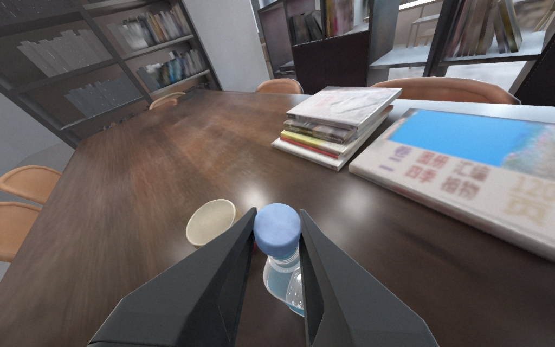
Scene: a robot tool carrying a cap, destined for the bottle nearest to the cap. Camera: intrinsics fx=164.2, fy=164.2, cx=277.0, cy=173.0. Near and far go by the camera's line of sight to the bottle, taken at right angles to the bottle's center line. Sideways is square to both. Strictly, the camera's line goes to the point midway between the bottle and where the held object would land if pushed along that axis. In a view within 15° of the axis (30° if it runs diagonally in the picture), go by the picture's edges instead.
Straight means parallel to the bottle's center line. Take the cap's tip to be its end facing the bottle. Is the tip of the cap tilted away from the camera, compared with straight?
Yes

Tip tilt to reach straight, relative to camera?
9.4° toward the camera.

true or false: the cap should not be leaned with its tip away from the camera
true

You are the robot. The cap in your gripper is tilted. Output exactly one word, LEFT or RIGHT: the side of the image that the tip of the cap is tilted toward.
LEFT
